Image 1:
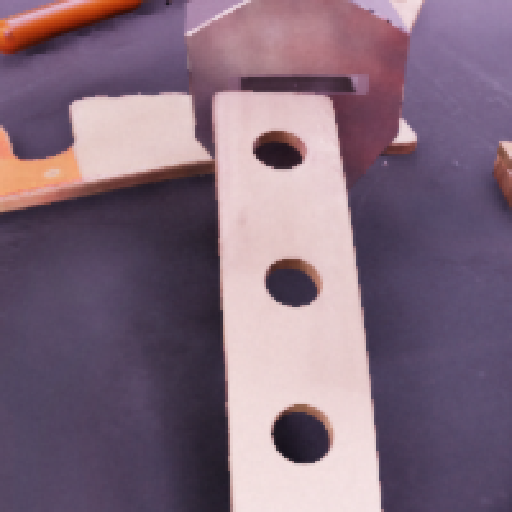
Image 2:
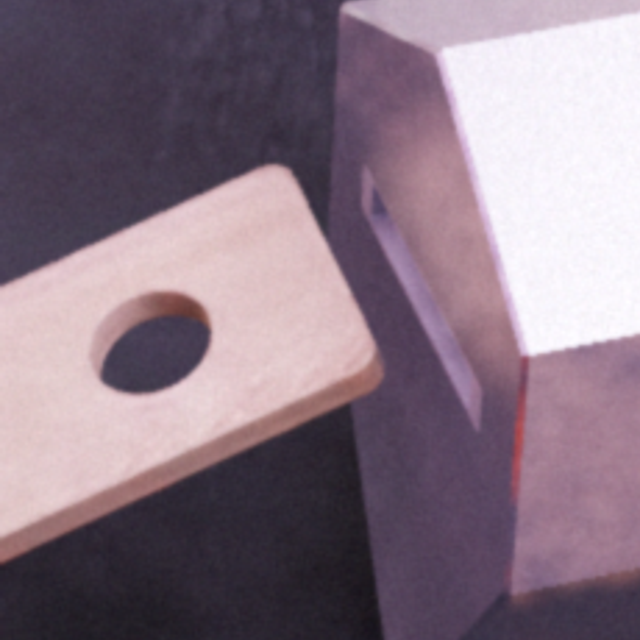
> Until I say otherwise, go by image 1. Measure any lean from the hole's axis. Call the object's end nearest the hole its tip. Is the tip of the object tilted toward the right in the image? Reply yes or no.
yes
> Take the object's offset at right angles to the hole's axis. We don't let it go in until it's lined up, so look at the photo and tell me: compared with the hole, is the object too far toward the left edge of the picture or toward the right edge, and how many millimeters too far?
Toward the left edge, 7.4 mm
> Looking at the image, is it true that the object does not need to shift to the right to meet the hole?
No
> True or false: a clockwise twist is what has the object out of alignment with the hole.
True
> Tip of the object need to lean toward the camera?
No
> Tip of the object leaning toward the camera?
Yes
